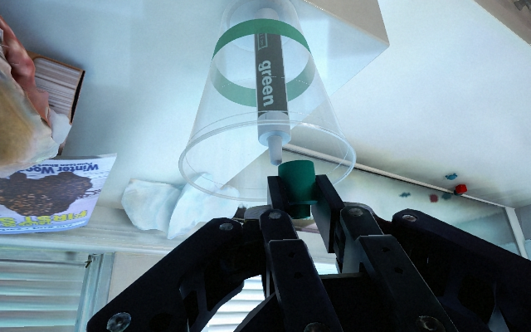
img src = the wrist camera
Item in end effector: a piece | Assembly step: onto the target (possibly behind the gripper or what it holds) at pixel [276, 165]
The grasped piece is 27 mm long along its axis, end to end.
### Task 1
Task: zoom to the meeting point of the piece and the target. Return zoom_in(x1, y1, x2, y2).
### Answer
zoom_in(230, 130, 330, 230)
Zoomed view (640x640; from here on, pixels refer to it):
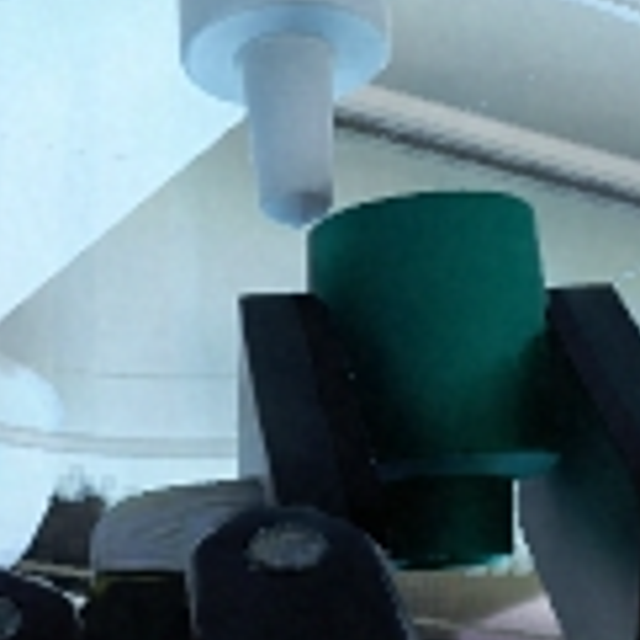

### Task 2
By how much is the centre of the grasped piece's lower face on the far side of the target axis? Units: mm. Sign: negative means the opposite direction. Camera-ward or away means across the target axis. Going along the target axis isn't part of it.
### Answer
-2

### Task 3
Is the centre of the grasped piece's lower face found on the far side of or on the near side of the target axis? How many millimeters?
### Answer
2 mm to the near side

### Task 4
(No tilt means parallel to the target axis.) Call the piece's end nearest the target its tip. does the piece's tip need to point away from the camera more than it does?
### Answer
yes

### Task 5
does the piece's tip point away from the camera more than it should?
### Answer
no
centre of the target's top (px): (296, 222)
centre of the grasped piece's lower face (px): (419, 218)
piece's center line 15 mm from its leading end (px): (434, 404)
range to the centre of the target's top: 17.4 cm
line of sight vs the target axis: 63°
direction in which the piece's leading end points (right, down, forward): [-0.05, -0.96, 0.27]
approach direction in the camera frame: [-0.04, -0.89, 0.45]
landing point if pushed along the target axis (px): (417, 202)
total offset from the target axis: 10 mm
